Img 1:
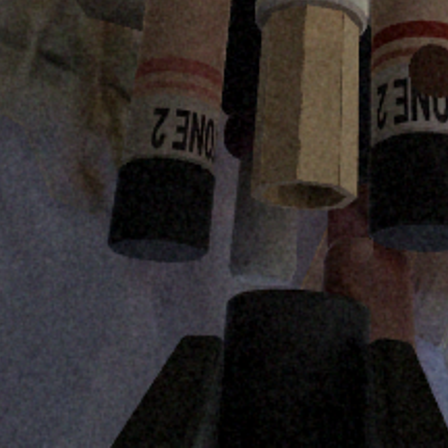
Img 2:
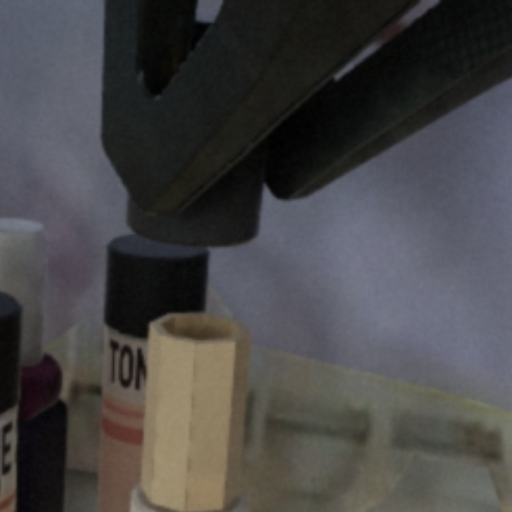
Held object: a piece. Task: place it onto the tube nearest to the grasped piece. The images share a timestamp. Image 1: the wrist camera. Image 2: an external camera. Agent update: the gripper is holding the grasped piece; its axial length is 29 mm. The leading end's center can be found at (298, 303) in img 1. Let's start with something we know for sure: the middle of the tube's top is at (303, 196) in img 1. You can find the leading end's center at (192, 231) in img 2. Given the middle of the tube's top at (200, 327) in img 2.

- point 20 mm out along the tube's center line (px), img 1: (297, 358)
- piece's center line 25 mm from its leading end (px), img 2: (207, 49)
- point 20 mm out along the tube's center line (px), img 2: (210, 187)
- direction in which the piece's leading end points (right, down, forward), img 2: [-0.09, 0.95, 0.29]
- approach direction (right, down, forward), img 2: [-0.08, 0.95, 0.29]
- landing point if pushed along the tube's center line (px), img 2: (186, 319)
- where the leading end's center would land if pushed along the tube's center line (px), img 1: (303, 204)
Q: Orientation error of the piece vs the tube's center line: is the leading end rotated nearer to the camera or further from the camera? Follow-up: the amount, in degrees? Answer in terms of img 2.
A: 0°
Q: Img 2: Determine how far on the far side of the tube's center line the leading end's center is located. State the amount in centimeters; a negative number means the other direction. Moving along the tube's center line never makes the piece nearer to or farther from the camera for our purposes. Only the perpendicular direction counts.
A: 0.30
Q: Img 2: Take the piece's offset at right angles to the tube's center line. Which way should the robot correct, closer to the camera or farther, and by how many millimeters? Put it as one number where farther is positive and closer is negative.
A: -3.0 mm
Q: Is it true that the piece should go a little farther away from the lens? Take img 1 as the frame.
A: No
